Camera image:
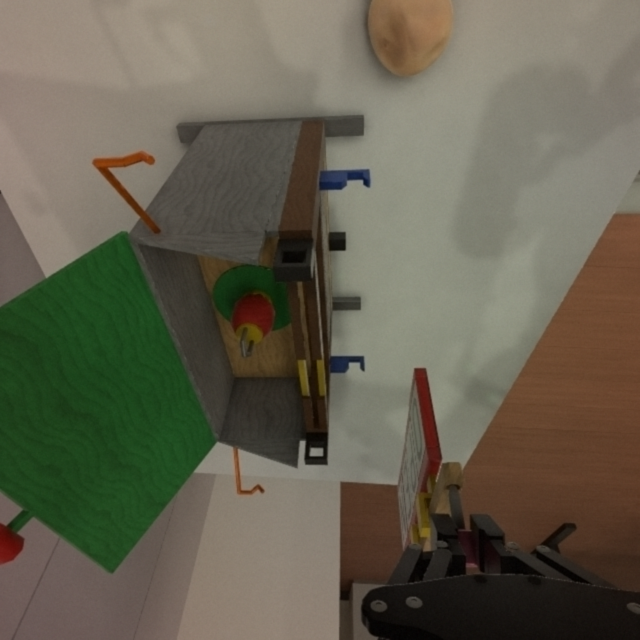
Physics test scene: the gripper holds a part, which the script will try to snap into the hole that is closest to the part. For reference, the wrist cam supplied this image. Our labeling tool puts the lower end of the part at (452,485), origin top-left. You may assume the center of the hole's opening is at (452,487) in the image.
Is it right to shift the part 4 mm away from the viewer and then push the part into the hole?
No. Tilt the part's rear end 3° to the right and 12° toward the viewer, pivoting on its leading end. Then make that move, and slide it straight in.
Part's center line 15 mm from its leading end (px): (458,521)
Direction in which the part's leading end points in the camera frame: [0.02, -0.83, 0.56]
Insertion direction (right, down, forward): [0.04, -0.69, 0.72]
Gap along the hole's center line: 1 mm
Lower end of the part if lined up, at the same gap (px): (453,489)
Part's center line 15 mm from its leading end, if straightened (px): (459,519)
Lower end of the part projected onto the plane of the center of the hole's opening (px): (452,484)
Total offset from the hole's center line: 4 mm
